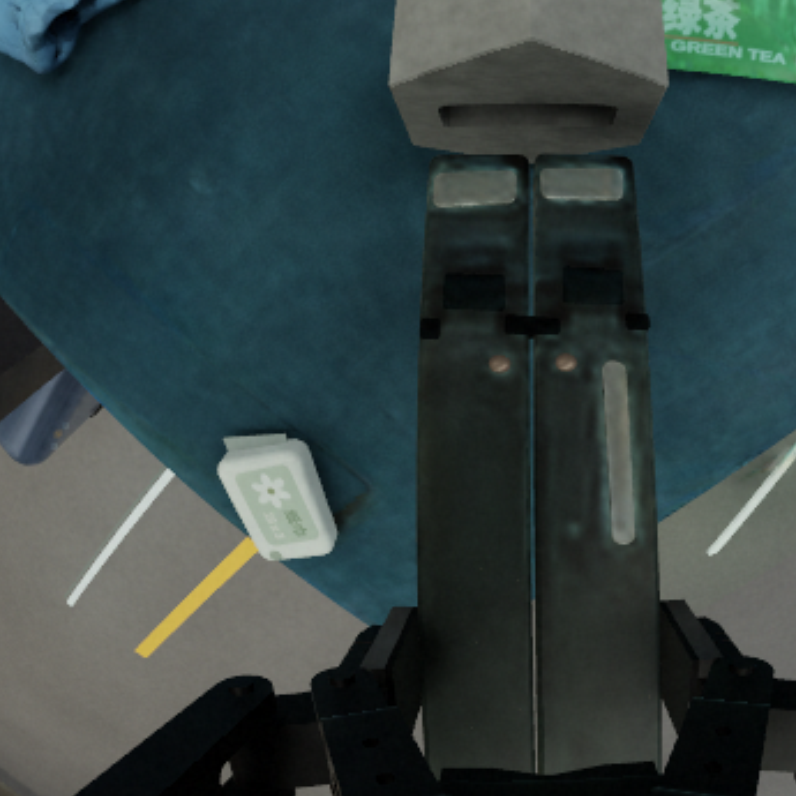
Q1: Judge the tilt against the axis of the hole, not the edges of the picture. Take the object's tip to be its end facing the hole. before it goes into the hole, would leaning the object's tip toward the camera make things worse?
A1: no

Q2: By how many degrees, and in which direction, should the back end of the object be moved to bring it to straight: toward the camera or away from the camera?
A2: 14°, away from the camera

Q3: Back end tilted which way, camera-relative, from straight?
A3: Toward the camera.

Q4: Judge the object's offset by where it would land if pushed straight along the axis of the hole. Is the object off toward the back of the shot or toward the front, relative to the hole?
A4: Toward the front

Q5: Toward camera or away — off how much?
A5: 22 mm toward the camera.

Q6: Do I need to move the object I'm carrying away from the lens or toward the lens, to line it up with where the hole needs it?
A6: I need to move it away from the lens.
